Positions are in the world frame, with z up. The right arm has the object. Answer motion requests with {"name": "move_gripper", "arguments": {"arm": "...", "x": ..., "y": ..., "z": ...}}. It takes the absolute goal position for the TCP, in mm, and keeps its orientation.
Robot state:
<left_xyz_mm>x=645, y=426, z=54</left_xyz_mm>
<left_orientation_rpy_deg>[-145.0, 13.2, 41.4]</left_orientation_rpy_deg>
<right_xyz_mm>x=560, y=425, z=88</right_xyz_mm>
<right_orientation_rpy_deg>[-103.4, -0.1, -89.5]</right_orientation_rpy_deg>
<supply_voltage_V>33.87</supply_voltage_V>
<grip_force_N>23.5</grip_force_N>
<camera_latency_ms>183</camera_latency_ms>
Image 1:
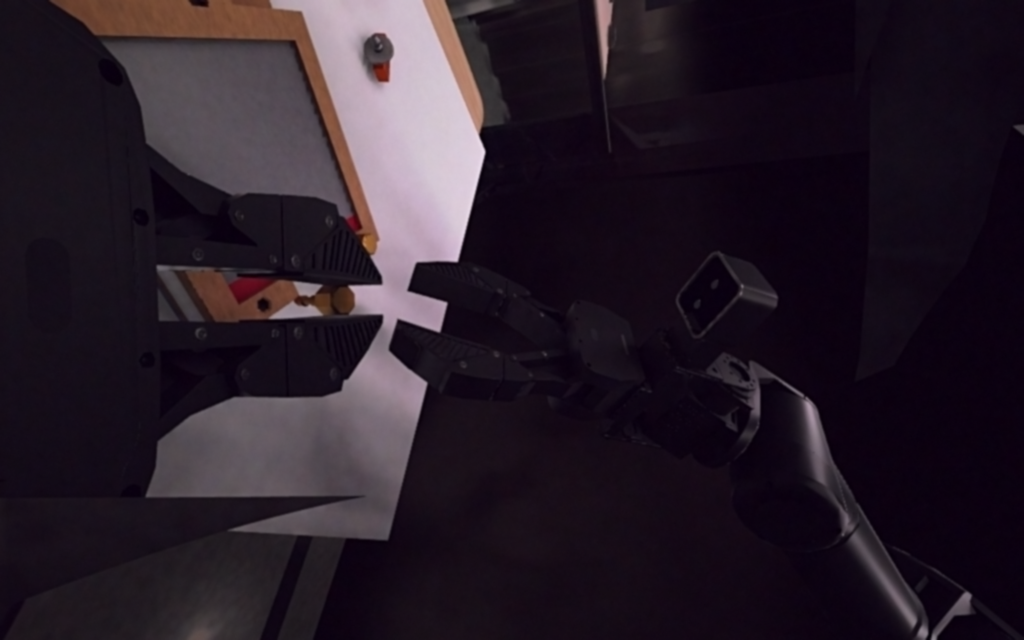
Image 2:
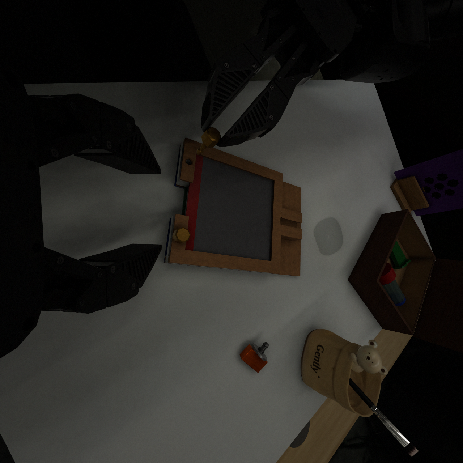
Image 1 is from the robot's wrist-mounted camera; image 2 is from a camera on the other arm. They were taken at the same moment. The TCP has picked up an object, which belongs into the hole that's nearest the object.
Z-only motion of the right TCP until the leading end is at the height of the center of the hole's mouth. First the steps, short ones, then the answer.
Now at x=560, y=425, z=88
Move by x=0, y=0, z=-22
x: 560 + 0 = 560
y: 425 + 0 = 425
z: 88 - 22 = 66
So: {"name": "move_gripper", "arguments": {"arm": "right", "x": 560, "y": 425, "z": 66}}
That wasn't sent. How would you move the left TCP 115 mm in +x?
{"name": "move_gripper", "arguments": {"arm": "left", "x": 760, "y": 426, "z": 54}}
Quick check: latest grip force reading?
23.5 N
